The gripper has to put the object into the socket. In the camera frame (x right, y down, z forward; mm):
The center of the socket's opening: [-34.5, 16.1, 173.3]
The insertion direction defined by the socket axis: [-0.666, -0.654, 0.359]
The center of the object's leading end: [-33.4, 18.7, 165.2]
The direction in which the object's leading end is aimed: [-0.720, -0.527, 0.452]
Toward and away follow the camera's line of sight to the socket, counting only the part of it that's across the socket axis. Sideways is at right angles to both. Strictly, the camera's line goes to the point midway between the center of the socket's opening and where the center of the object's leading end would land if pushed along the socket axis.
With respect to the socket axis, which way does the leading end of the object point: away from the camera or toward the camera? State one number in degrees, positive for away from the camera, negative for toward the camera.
8
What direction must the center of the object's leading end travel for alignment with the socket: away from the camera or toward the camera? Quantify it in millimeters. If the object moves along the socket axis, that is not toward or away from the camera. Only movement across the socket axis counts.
away, 6 mm
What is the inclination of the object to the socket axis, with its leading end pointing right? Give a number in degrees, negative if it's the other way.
-6
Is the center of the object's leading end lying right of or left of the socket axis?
left
